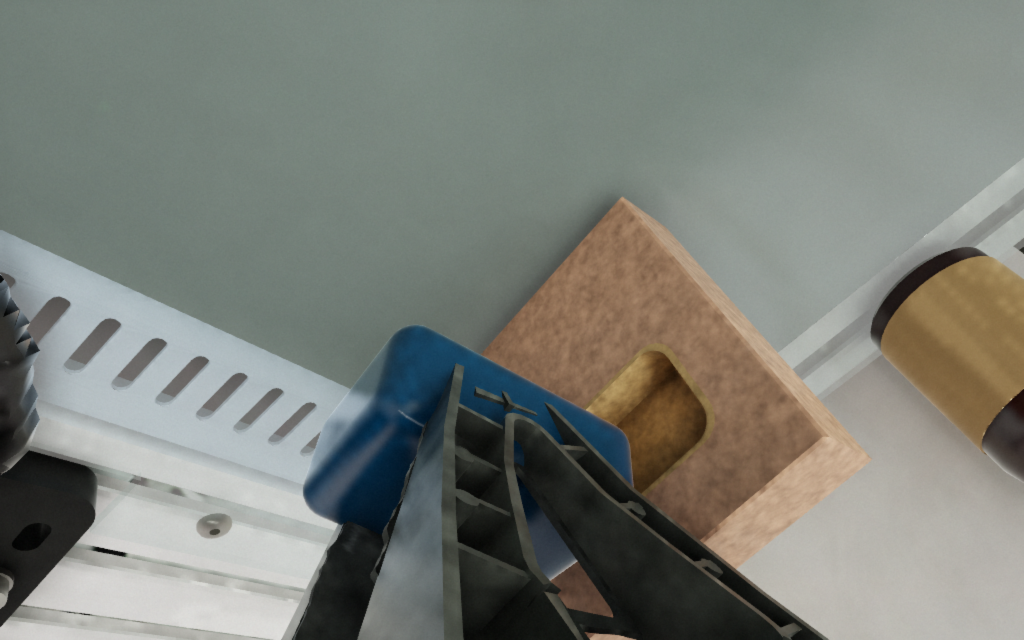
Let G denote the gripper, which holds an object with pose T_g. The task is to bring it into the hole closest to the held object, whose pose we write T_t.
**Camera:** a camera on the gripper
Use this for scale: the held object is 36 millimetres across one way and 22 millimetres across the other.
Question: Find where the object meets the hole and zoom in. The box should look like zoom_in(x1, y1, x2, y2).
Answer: zoom_in(250, 90, 800, 640)
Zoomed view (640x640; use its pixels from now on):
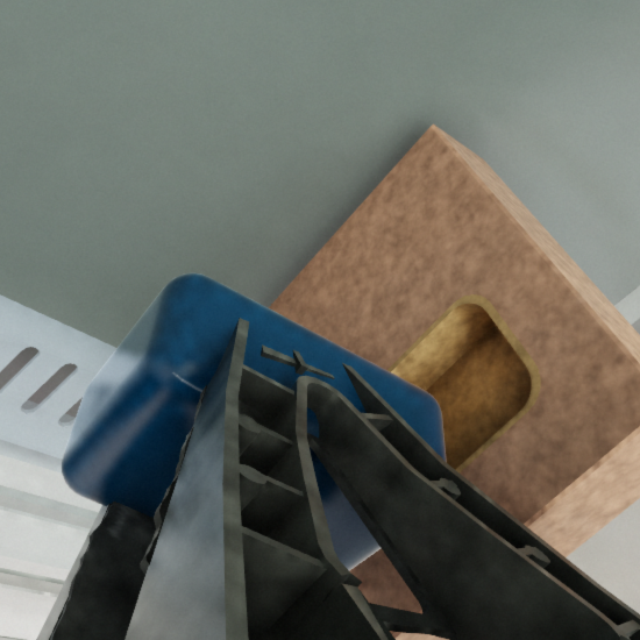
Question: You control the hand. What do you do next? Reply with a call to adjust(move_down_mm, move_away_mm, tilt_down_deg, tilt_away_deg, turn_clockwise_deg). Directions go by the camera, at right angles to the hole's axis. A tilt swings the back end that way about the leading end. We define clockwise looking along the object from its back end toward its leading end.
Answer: adjust(-16.9, 6.7, 8, -19, -12)
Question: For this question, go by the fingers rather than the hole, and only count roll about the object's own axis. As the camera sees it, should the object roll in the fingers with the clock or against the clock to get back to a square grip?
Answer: against the clock
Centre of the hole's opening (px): [430, 409]
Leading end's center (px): [386, 500]
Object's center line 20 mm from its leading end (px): [284, 452]
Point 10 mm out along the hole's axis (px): [395, 397]
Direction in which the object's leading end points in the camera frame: [0.83, 0.46, 0.32]
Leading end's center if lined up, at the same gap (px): [384, 393]
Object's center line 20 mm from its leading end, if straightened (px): [300, 480]
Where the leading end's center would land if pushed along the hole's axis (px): [435, 511]
